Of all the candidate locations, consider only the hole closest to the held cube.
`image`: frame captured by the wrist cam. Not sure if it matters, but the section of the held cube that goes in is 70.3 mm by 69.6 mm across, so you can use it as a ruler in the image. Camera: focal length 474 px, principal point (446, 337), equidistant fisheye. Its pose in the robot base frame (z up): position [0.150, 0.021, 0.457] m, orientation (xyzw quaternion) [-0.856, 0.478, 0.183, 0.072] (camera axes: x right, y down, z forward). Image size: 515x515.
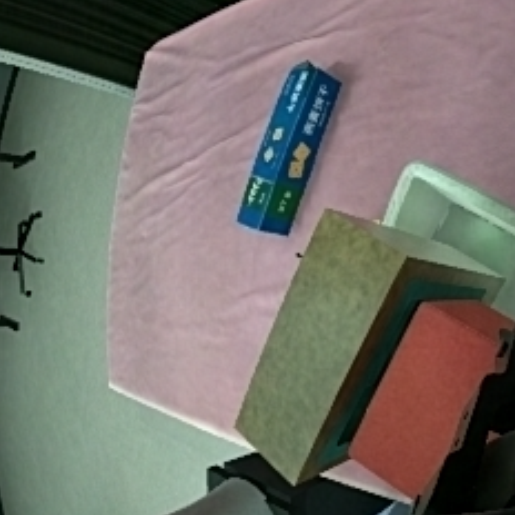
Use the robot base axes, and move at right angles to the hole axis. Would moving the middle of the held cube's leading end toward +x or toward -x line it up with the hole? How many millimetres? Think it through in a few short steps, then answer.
Move toward the bottom of the picture ≈ 1.3 mm, along [-0.94, 0.00, 0.35]
Move away from the viewer ≈ 11.0 mm, along [-0.35, 0.00, -0.94]
x: 1.3 × -0.94 + 11.0 × -0.35 = -5.1 mm
Final answer: -x, 5.1 mm

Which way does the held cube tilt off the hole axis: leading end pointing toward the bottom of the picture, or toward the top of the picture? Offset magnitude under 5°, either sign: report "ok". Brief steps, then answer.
Leading end at (415, 368)
20 mm back along its center line: (454, 392)
If it were straight, that would be at (452, 394)
The difference has a component of 2.4 px toward the top of the picture
At about 2.35 px/mm, that's 2.4 / 2.35 = 1.0 mm
Its rear end leans asin(1.0 / 20) = 3° that way, so its leading end points toward the bottom of the picture
Final answer: ok

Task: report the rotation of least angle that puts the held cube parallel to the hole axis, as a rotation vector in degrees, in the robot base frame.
[-4, 0, -2]

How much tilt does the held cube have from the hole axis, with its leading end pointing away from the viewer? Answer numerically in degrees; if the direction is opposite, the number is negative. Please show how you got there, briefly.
If it were straight, the held cube would be seen about 72° from end-on
It's seen about 75° from end-on
Its rear end leans 75 - 72 = 3° away from the viewer, so its leading end points toward the viewer
Final answer: -3

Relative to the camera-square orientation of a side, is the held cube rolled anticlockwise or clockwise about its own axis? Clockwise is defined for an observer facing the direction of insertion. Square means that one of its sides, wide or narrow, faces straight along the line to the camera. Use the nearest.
anticlockwise

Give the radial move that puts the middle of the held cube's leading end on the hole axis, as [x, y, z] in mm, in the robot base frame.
[-5.1, 0.0, -9.9]

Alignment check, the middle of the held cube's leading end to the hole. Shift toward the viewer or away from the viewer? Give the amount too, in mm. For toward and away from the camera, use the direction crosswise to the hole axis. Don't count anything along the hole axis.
Unclear from this view: somewhere between 7.0 mm away and 21.0 mm away. A closer look or another angle would help.

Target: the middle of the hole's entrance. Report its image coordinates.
(410, 368)

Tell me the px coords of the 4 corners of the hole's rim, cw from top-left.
(410, 300), (474, 302), (411, 414), (334, 447)

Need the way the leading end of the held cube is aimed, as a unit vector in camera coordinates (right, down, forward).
[-0.83, -0.50, 0.25]

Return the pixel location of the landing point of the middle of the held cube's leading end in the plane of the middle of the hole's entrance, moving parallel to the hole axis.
(406, 361)

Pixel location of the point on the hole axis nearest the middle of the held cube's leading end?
(420, 375)
